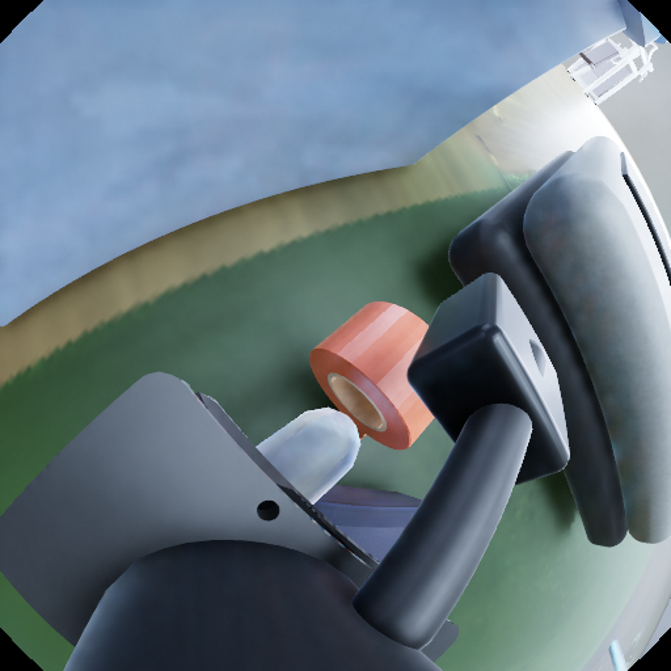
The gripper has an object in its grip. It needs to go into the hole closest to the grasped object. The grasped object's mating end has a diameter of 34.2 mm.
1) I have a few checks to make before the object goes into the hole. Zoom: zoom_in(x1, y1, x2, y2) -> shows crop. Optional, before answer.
zoom_in(220, 320, 430, 530)
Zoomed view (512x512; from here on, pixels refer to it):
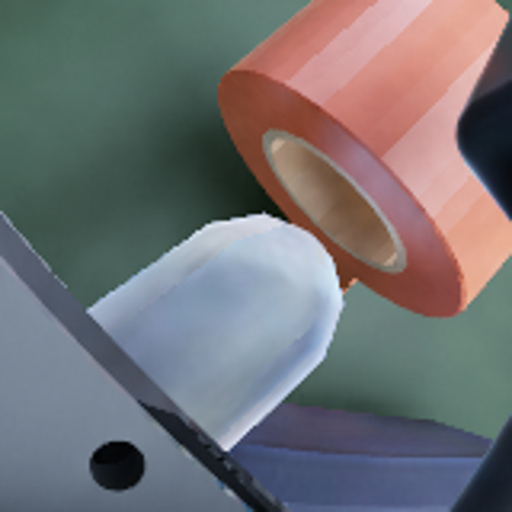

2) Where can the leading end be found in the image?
[316, 248]

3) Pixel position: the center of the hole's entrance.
[331, 204]

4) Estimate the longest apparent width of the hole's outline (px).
171 px

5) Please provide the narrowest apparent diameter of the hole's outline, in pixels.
51 px

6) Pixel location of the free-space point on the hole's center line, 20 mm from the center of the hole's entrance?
[262, 271]

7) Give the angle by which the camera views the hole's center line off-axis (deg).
73°

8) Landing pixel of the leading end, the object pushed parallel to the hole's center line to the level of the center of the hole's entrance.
[348, 215]

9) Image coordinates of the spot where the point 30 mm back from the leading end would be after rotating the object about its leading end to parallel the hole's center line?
[205, 353]

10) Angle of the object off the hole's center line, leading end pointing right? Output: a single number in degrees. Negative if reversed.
4

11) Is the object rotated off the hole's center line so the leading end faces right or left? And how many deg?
right, 4°

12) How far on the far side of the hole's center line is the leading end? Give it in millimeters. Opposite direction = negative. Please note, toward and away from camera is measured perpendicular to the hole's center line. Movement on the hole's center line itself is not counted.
-3

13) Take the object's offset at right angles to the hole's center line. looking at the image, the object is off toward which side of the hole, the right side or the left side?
the right side

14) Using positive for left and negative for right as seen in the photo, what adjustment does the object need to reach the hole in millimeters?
+4 mm

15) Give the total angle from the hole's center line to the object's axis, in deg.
4°
